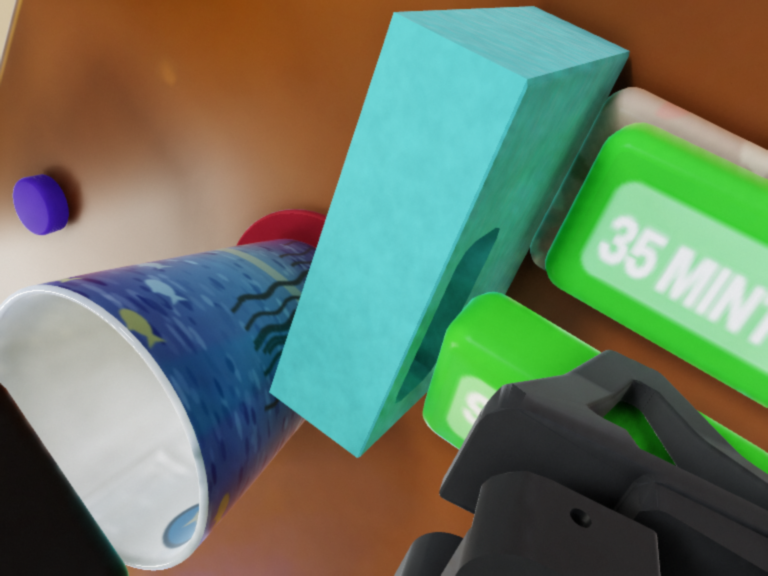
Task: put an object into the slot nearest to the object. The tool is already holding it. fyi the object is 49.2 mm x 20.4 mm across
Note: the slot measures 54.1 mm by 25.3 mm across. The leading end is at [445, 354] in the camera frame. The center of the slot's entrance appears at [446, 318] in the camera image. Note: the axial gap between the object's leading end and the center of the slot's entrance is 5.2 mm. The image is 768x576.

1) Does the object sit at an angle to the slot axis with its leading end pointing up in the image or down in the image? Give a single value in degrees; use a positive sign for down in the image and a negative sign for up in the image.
0
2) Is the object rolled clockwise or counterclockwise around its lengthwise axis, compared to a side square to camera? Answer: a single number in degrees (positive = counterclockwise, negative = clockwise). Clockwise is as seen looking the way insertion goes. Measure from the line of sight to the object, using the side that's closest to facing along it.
-34
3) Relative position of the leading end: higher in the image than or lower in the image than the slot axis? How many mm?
8.1 mm lower
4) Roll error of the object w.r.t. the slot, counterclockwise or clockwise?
counterclockwise
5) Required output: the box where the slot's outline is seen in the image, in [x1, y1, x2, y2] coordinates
[389, 221, 505, 411]
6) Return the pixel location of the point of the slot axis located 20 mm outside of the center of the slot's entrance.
[510, 359]
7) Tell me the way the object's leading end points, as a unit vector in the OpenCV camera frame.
[-0.80, -0.51, 0.30]
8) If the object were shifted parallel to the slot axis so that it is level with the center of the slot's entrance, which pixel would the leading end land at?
[429, 343]
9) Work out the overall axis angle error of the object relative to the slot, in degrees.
1
